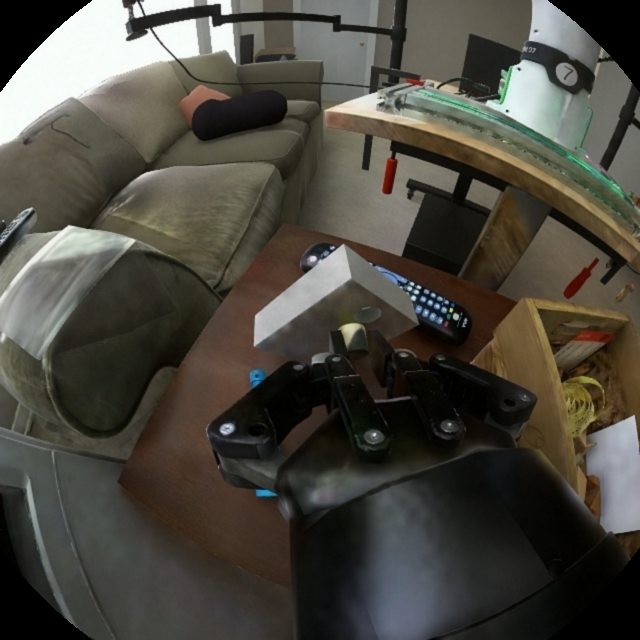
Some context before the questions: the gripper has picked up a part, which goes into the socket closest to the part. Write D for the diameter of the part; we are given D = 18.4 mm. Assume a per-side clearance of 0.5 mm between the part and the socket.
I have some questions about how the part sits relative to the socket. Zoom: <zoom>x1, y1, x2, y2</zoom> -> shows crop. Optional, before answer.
<zoom>300, 280, 410, 390</zoom>
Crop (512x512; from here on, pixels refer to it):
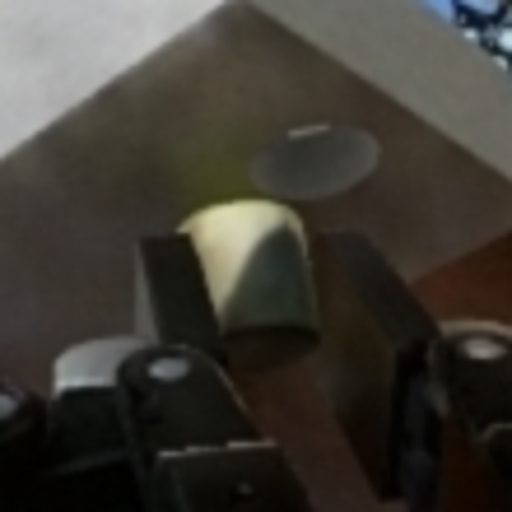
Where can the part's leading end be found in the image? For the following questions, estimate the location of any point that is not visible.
(237, 227)
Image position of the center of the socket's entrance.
(314, 164)
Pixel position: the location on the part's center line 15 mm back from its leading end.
(251, 322)
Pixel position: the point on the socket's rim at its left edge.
(249, 177)
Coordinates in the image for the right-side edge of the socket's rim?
(379, 150)
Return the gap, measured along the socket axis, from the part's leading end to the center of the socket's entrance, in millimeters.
6.6 mm
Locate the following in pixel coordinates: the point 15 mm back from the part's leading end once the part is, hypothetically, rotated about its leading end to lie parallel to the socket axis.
(253, 319)
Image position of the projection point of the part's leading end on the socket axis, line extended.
(323, 202)
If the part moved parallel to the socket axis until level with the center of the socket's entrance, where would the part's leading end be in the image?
(230, 188)
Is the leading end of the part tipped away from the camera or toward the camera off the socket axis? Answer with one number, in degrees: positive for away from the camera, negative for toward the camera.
-4
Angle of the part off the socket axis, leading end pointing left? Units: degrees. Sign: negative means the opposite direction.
-1
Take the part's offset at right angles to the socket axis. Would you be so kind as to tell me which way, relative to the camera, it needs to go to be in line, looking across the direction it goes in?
Toward the camera
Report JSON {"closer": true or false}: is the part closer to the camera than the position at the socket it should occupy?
{"closer": false}
